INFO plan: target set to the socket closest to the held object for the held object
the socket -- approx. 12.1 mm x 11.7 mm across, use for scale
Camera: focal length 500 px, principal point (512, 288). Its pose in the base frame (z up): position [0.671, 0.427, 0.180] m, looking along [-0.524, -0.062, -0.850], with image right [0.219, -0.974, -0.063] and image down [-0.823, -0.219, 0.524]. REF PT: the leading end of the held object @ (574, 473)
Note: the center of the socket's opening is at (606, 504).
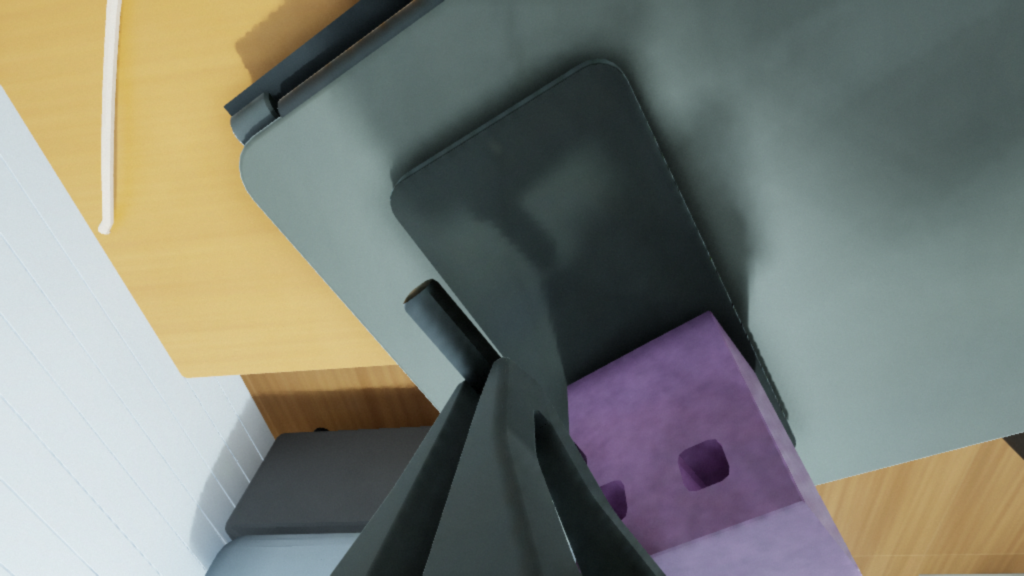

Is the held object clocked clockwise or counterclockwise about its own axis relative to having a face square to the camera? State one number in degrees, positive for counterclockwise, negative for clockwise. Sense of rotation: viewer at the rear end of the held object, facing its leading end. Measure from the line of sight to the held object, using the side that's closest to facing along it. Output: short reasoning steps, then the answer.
Across its leading end, its midline runs from (561, 480) to (588, 465)
Square to the camera, that would run from (562, 485) to (587, 461)
So it's rolled about 27° clockwise
Final answer: -27
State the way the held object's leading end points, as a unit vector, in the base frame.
[-0.61, -0.77, 0.16]
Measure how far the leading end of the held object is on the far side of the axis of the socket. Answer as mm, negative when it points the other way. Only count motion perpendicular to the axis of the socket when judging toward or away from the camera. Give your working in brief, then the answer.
Leading end at (574, 473), socket at (606, 504)
Gap along the axis ≈ 14.3 mm
Pushed straight in, it lands at (606, 502)
Its miss has a component of 1.3 px away from the camera
Scale that way ≈ 2.95 px/mm
Offset = 1.3 / 2.95 = 0.4 mm
Final answer: +0.4
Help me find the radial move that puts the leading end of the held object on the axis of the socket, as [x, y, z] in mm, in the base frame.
[0.0, 0.0, 0.5]
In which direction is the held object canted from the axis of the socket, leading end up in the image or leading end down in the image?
down
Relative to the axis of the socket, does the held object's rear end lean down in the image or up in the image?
up
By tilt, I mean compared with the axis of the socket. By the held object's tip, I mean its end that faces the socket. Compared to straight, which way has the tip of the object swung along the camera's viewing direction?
Toward the camera
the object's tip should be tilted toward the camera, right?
no
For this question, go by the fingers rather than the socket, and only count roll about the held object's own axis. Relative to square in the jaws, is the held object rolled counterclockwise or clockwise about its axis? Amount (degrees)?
counterclockwise, 1 degree
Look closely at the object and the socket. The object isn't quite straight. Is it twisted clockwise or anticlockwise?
anticlockwise
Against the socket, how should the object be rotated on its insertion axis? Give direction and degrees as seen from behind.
Clockwise 4°
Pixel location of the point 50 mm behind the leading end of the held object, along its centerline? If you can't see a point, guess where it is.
(448, 326)
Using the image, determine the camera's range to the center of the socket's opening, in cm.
14.5 cm
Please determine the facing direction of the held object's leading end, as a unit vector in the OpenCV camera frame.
[0.61, 0.76, 0.23]
